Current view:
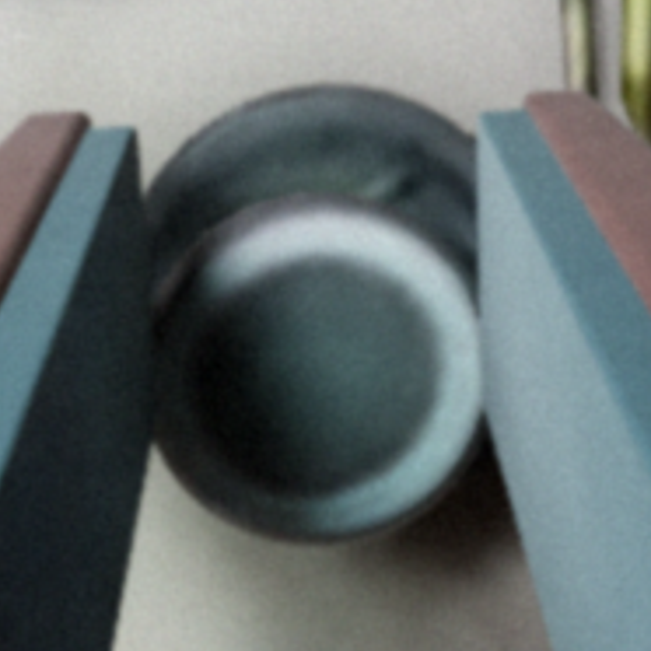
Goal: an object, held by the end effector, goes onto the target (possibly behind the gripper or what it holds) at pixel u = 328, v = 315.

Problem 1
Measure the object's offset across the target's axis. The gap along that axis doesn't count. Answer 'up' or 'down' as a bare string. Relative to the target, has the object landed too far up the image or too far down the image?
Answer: down

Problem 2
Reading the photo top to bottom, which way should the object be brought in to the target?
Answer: Toward the top

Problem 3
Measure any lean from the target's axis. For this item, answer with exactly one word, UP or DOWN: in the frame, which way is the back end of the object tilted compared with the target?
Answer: UP
